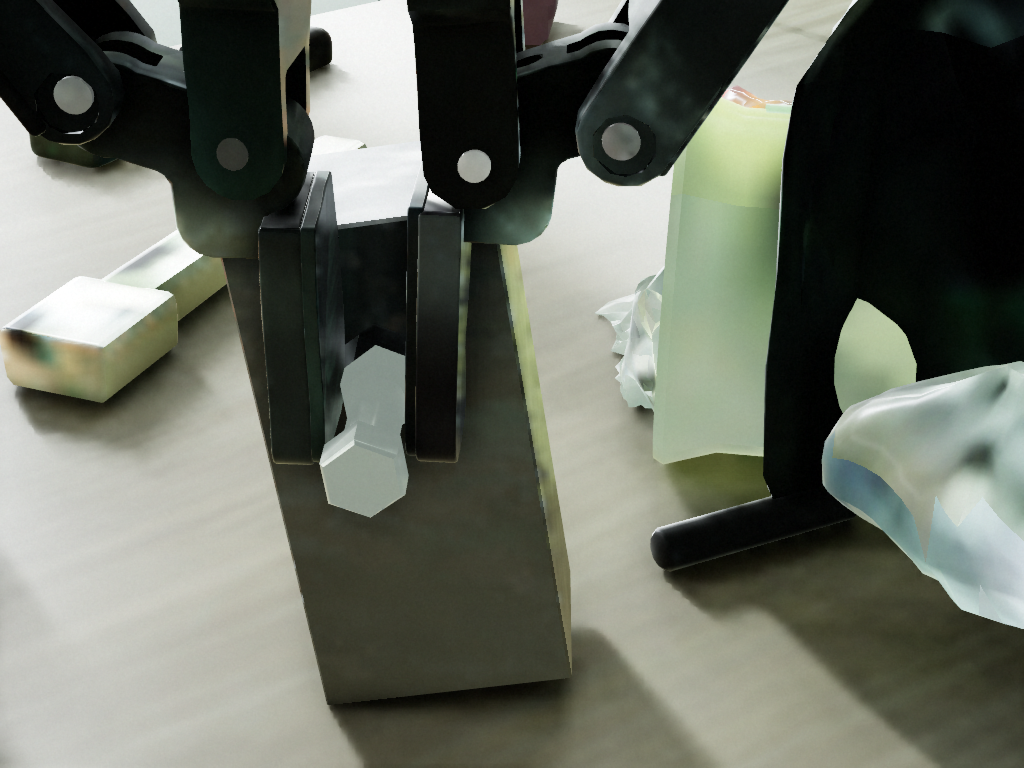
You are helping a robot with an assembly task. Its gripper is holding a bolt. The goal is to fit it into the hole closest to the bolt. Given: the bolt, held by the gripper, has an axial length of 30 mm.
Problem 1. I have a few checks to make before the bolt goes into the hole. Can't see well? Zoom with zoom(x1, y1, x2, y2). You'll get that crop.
zoom(280, 240, 570, 530)
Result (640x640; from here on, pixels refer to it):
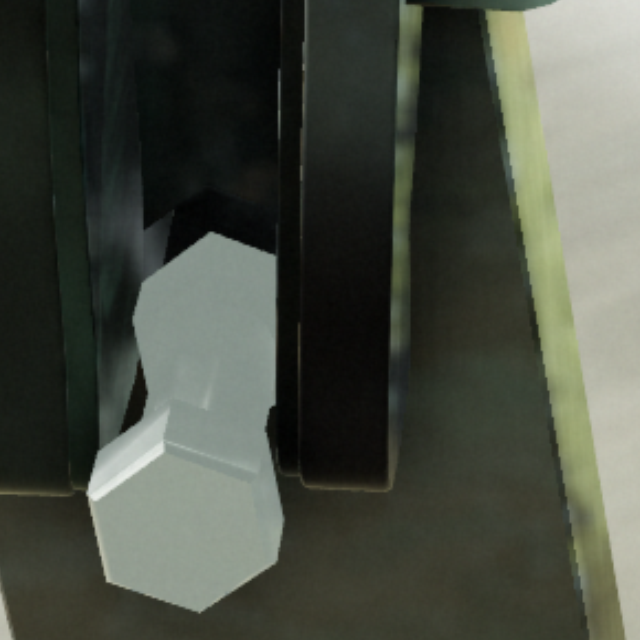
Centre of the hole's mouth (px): (224, 272)
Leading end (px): (228, 310)
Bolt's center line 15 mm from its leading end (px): (205, 416)
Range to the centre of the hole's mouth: 28.0 cm
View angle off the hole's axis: 27°
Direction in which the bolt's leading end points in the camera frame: [0.03, -0.44, 0.90]
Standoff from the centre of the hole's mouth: 1.5 mm
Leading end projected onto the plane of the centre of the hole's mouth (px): (230, 299)
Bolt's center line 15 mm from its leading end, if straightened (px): (209, 419)
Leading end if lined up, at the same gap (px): (222, 283)
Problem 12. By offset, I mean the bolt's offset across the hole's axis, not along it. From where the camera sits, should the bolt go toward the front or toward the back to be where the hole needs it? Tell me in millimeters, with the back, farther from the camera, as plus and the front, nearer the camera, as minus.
-1.9 mm
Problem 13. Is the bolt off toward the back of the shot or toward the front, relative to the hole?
Toward the back
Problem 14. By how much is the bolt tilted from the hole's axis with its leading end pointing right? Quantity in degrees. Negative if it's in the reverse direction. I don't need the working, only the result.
1
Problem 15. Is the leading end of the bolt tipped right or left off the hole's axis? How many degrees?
1° right
